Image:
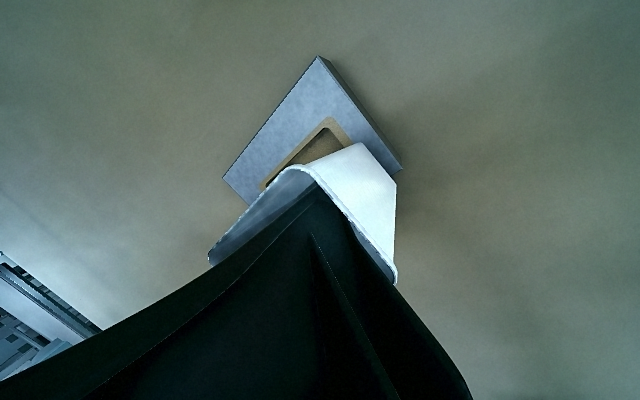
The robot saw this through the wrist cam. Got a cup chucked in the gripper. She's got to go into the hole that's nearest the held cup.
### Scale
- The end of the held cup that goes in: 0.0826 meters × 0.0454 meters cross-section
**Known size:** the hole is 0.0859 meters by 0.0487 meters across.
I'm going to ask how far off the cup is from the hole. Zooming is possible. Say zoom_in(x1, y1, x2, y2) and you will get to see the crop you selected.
zoom_in(160, 20, 510, 370)
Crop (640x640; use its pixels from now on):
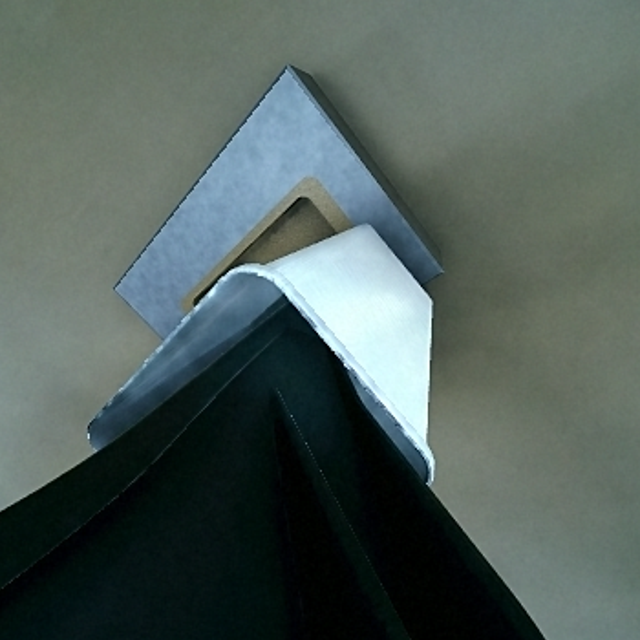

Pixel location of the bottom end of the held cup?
[329, 317]

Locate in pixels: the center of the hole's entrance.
[273, 294]

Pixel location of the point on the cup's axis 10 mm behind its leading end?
[322, 325]

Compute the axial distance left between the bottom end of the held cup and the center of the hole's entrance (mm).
2.6

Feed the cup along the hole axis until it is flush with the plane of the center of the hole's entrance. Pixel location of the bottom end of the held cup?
[330, 314]

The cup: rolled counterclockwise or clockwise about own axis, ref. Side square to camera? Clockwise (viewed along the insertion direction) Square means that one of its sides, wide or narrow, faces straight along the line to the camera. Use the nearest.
Clockwise

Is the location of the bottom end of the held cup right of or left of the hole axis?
Right

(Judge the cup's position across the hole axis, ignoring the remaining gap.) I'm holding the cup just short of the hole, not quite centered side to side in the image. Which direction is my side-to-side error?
Rightward.

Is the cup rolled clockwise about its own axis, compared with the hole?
No

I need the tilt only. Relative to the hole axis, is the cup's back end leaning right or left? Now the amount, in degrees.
5° left

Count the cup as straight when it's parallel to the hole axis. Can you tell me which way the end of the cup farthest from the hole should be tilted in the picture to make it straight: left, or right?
Right

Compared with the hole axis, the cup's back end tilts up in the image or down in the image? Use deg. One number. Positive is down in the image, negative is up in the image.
-4

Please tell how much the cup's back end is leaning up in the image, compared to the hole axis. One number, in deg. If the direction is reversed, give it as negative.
4

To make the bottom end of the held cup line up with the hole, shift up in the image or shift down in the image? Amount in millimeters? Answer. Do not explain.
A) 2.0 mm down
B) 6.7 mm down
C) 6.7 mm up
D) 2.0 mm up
C

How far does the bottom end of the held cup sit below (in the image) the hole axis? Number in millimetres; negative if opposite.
6.7

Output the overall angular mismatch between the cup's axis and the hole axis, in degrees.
6
